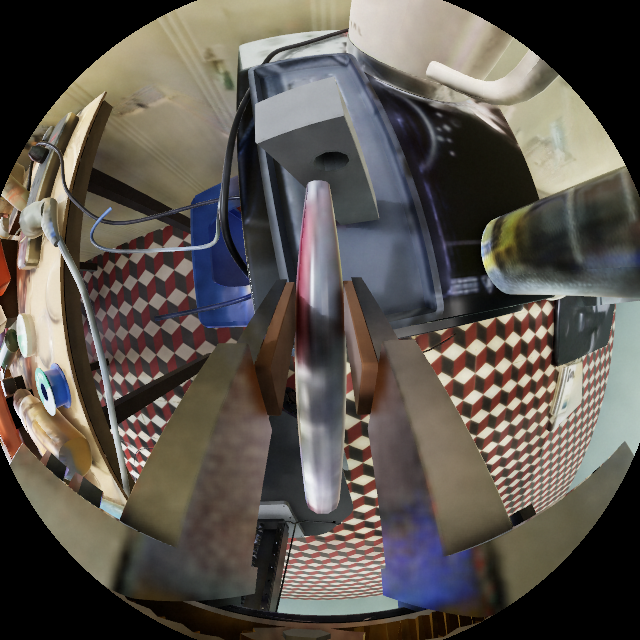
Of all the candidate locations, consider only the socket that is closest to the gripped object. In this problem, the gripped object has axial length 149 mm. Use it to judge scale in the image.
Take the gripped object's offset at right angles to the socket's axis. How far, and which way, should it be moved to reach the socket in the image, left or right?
5.5 mm right
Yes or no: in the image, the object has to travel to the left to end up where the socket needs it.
No
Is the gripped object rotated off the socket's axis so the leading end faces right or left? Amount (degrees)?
Right, 6.1°
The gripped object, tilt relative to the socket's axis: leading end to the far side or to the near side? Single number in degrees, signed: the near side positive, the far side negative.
+5.4
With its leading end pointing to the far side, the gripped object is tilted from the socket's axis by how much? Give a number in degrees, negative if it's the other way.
-5.4
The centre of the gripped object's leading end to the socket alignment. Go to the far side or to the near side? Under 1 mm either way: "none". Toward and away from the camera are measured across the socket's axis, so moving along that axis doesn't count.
Near side
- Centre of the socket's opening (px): (331, 161)
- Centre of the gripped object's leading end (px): (318, 184)
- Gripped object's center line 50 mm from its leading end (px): (320, 324)
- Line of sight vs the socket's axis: 57.6°
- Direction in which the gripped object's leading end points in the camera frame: [-0.01, -0.98, -0.19]
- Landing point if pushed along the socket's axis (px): (316, 173)
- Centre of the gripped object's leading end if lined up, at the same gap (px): (333, 173)
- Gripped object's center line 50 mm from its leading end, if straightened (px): (335, 326)
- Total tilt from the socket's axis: 8.1°
